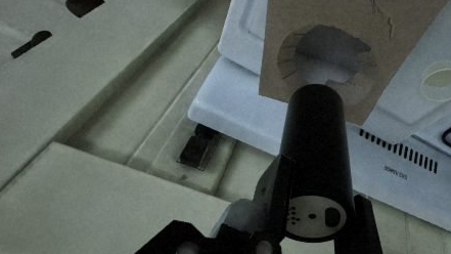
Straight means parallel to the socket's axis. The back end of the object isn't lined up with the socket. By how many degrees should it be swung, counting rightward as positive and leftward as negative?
-6°
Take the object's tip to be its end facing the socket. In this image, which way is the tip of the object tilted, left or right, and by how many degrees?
Left, 6 degrees
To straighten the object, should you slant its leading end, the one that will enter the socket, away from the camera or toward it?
toward
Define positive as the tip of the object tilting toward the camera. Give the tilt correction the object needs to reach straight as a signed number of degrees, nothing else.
18
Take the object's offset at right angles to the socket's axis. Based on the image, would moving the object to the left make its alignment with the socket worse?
Yes
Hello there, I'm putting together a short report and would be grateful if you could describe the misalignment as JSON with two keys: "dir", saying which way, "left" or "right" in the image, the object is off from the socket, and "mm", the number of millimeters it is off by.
{"dir": "left", "mm": 1.6}
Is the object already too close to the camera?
No
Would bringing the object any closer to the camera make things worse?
No
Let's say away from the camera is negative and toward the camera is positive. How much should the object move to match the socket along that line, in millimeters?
+3.1 mm
